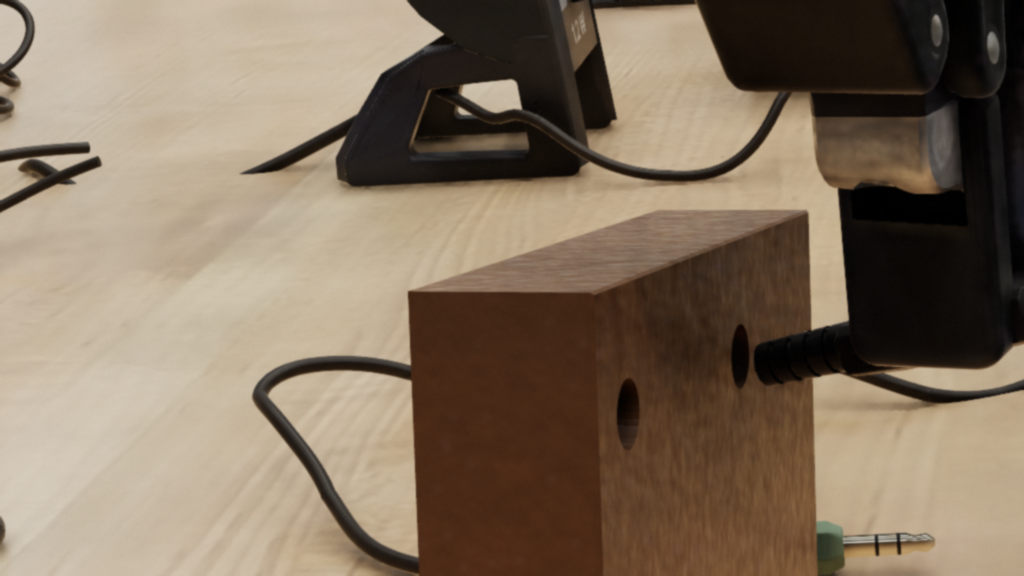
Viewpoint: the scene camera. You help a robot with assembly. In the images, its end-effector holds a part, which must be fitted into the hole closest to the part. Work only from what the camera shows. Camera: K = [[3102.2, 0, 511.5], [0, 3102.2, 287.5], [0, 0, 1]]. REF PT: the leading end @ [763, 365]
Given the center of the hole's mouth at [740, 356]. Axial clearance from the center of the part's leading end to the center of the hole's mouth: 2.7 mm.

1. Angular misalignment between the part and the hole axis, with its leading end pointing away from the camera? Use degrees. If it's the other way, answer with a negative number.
14.3

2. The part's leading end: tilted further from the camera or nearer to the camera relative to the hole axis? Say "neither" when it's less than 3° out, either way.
Further
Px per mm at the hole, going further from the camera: 1.9
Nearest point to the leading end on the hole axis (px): [758, 356]
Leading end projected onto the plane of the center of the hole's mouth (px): [744, 365]
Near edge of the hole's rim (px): [731, 356]

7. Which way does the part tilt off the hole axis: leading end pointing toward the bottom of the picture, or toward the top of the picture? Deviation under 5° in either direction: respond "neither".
Down

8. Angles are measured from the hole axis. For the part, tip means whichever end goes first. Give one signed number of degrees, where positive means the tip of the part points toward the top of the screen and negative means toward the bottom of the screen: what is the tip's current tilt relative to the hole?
-12.0

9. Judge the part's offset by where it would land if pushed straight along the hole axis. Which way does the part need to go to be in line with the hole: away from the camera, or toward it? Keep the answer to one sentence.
It needs to go toward the camera.
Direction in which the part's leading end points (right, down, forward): [-0.81, 0.21, 0.55]
